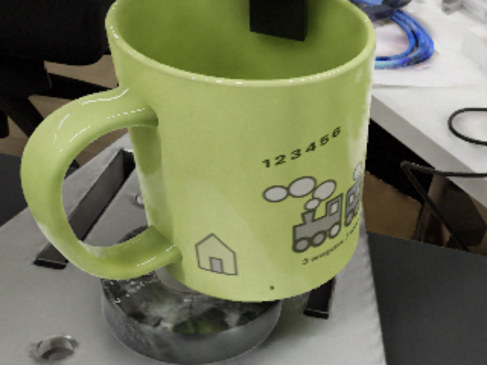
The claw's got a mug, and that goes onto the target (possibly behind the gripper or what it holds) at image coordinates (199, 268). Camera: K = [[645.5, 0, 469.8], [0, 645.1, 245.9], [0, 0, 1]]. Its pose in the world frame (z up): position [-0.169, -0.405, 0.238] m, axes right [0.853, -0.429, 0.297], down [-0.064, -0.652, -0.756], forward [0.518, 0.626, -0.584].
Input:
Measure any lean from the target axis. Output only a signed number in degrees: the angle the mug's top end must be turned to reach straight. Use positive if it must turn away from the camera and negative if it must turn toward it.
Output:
2.3
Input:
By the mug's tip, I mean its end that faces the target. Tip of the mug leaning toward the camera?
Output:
No
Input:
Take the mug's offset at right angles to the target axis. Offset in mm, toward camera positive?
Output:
-14.7 mm
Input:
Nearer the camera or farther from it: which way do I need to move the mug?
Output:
Nearer the camera.
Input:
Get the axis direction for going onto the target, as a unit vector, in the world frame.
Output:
[0.00, 0.00, -1.00]
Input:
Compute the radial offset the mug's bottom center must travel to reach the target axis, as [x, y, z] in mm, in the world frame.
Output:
[-25.4, -8.7, 0.0]
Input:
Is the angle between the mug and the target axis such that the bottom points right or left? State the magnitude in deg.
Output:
7.9 degrees right
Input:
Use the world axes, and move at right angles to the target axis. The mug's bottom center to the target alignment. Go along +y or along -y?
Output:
-y
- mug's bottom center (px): (260, 232)
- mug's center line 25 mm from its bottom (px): (257, 186)
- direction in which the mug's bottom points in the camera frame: [-0.17, 0.74, 0.65]
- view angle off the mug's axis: 48.6 degrees
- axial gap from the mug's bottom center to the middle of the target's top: 10.5 mm
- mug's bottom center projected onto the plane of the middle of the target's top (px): (257, 251)
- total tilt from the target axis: 8.2 degrees
